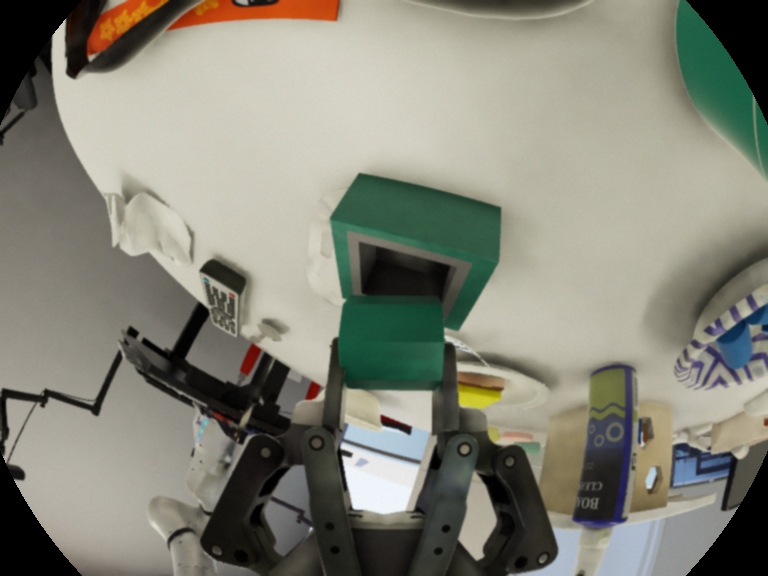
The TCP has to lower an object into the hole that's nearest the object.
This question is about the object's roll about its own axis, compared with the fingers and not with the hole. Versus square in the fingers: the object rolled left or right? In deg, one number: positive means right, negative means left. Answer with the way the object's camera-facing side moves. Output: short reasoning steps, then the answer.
Across its leading end, its midline runs from (352, 304) to (436, 305)
Square in the fingers, that would run from (352, 301) to (435, 307)
So it's rolled about 7° left
Answer: -7
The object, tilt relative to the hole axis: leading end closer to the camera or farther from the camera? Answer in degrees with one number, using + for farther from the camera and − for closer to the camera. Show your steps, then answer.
If it were straight, the object would be seen about 61° from end-on
It's seen about 59° from end-on
Its rear end leans 61 - 59 = 2° closer to the camera, so its leading end points farther from the camera
Answer: 2
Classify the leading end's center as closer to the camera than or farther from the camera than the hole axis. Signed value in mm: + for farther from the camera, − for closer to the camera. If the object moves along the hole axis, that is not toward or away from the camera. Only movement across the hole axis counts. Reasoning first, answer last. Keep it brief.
Leading end at (394, 304), hole at (402, 282)
Gap along the axis ≈ 5.8 mm
Pushed straight in, it lands at (397, 294)
Its miss has a component of 13.8 px farther from the camera
Scale that way ≈ 1.16 px/mm
Offset = 13.8 / 1.16 = 11.9 mm
Answer: 11.9
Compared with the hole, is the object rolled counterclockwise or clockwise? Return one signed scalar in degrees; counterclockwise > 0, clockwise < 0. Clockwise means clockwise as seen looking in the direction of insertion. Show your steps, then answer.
Across its leading end, its midline runs from (352, 304) to (436, 305)
Matched to the hole, that would run from (352, 302) to (435, 307)
So it's rolled about 5° counterclockwise
Answer: 5
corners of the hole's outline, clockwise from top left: (358, 241), (457, 267), (437, 314), (361, 293)
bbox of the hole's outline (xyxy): [358, 241, 457, 314]
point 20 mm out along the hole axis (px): (390, 320)
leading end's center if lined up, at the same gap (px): (399, 292)
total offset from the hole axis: 11.9 mm
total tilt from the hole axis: 15°
